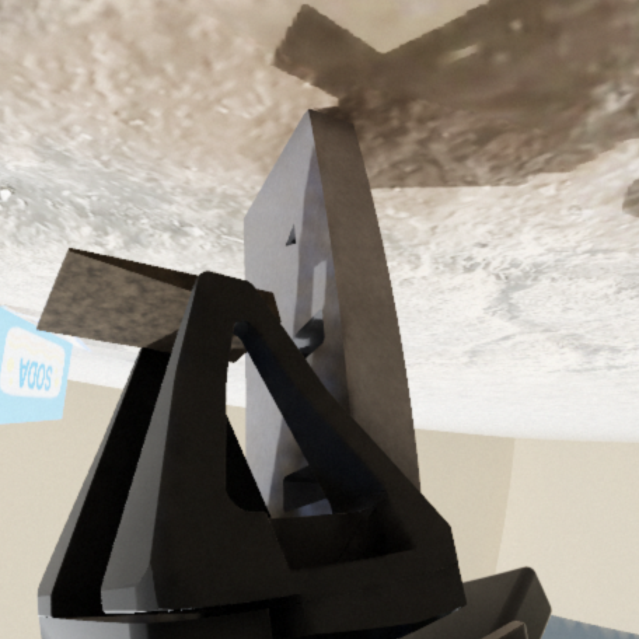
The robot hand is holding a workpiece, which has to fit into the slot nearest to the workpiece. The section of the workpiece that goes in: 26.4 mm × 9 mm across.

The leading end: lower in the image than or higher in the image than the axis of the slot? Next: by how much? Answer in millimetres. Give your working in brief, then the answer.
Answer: Leading end at (254, 329), slot at (300, 346)
Gap along the axis ≈ 14.5 mm
Pushed straight in, it lands at (300, 338)
Its miss has a component of 8.0 px toward the top of the picture
Scale that way ≈ 3.49 px/mm
Offset = 8.0 / 3.49 = 2.3 mm
So: higher, 2.3 mm

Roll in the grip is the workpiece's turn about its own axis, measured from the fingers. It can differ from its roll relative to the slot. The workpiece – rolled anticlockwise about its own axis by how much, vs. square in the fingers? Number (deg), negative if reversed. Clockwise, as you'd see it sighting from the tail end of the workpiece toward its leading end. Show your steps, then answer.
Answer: Across its leading end, its midline runs from (251, 315) to (256, 343)
Square in the fingers, that would run from (251, 315) to (256, 343)
So it's rolled about 0°
So: 0

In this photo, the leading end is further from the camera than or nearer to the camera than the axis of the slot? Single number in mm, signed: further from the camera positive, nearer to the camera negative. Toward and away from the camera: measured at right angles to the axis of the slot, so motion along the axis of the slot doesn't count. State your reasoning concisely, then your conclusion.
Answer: Leading end at (254, 329), slot at (300, 346)
Gap along the axis ≈ 14.5 mm
Pushed straight in, it lands at (300, 338)
Its miss has a component of 0.8 px further from the camera
Scale that way ≈ 1.48 px/mm
Offset = 0.8 / 1.48 = 0.5 mm
So: 0.5

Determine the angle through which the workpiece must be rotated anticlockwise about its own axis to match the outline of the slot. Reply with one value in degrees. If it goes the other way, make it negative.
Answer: -4

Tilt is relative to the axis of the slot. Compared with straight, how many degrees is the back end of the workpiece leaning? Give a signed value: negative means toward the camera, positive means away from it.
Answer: -13°

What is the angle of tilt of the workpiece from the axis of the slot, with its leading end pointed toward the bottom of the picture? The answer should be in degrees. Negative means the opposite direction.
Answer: 0

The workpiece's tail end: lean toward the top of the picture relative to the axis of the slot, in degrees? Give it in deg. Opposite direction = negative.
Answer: 0

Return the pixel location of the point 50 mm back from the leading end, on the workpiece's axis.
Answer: (77, 297)

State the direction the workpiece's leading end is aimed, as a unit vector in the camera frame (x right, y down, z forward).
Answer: [0.88, 0.15, 0.46]

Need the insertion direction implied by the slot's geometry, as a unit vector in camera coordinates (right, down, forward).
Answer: [0.95, 0.17, 0.25]
